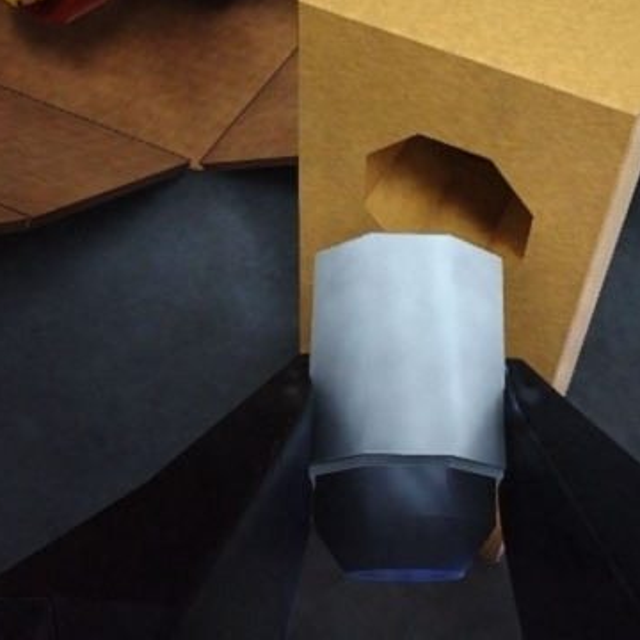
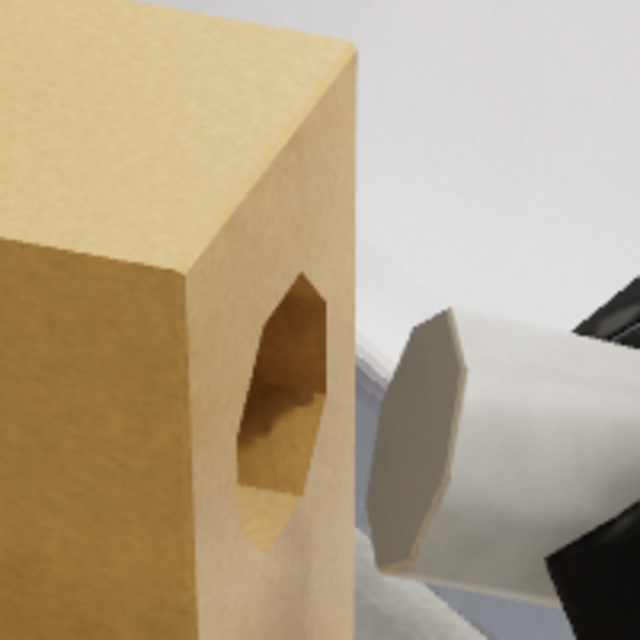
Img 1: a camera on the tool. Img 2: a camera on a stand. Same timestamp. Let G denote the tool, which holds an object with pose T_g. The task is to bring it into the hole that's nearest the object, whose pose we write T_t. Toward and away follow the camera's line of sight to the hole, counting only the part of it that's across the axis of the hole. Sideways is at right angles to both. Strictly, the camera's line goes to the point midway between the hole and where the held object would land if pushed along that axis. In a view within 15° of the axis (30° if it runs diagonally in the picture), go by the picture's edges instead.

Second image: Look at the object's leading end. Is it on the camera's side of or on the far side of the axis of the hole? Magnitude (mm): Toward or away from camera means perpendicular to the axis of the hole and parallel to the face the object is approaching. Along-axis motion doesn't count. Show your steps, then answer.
The second image: leading end at (410, 439), hole at (284, 415)
The first image: leading end at (408, 266), hole at (444, 210)
Let g be the gap along the axis, d the offset away from the second image's camera, and s the offset downward in the second image
s ≈ 0.0 mm
In the second image it looks 10.6 mm out along the axis: 0.96 g + 0.27 d = 10.6
In the first image it looks -0.4 mm across the axis (right is positive): 0.94 d - 0.33 s = -0.4
Solving: g = 11.2 mm, d = -0.4 mm
Final answer: 0.4 mm to the camera's side

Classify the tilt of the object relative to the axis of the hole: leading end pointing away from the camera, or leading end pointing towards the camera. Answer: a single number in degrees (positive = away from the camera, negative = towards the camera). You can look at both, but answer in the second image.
-30

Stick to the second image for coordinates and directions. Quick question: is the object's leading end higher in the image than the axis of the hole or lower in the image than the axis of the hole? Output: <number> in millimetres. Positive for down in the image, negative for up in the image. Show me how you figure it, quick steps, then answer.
Leading end at (410, 439), hole at (284, 415)
Gap along the axis ≈ 11.1 mm
Pushed straight in, it lands at (282, 415)
Its miss has a component of 0.5 px down in the image
Scale that way ≈ 11.7 px/mm
Offset = 0.5 / 11.7 = 0.0 mm
Final answer: 0.0
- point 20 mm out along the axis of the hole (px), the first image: (380, 319)
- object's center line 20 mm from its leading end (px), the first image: (405, 425)
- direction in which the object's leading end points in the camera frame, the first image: [0.01, -0.92, 0.38]
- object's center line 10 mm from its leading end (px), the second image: (520, 463)
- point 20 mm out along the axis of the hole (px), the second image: (512, 457)
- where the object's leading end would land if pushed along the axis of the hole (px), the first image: (442, 208)
